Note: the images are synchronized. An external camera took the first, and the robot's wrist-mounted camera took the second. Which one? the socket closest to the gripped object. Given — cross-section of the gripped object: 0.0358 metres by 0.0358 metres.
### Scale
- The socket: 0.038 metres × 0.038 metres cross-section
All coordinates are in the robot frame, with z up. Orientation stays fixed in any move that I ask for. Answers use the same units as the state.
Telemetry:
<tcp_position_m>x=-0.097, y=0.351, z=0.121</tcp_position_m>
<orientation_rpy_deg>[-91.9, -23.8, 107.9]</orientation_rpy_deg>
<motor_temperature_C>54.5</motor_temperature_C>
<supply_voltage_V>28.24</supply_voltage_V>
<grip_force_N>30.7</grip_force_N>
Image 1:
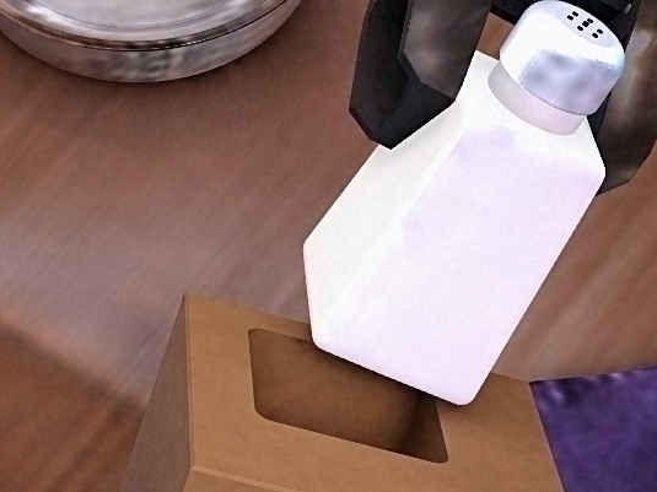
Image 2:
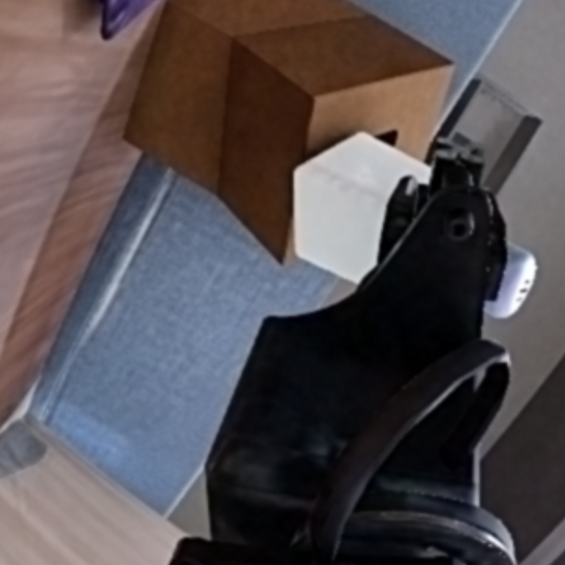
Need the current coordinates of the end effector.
x=-0.097, y=0.351, z=0.121

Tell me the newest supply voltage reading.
28.24 V
